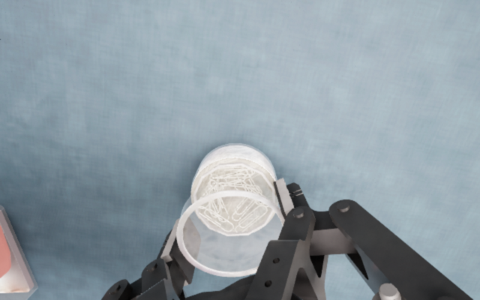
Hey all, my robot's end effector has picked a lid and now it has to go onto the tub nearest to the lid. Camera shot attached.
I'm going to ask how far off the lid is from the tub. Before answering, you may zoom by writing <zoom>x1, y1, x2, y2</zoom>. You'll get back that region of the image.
<zoom>130, 110, 310, 290</zoom>
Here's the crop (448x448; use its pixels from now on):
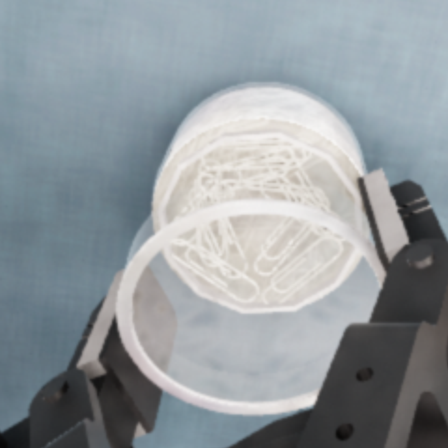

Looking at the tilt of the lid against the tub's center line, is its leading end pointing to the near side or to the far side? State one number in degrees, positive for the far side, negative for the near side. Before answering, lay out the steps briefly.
If it were straight, the lid would be seen about 35° from end-on
It's seen about 41° from end-on
Its tail end leans 41 - 35 = 6° to the far side, so its leading end points to the near side
Answer: -6

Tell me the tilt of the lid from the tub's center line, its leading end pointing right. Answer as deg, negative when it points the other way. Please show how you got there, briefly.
Leading end at [257, 281]
10 mm back along its center line: [258, 312]
If it were straight, that would be at [255, 308]
The difference has a component of 3.3 px right
At about 4.53 px/mm, that's 3.3 / 4.53 = 0.7 mm
Its tail end leans asin(0.7 / 10) = 4° that way, so its leading end points left
Answer: -4

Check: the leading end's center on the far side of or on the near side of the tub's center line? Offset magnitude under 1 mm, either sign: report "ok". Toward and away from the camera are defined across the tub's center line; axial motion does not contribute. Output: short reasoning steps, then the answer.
Leading end at [257, 281], tub at [260, 228]
Gap along the axis ≈ 18.4 mm
Pushed straight on, it lands at [260, 239]
Its miss has a component of 11.0 px to the far side
Scale that way ≈ 3.32 px/mm
Offset = 11.0 / 3.32 = 3.3 mm
Answer: far side

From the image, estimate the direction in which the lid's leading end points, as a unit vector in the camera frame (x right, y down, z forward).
[-0.04, -0.42, 0.91]
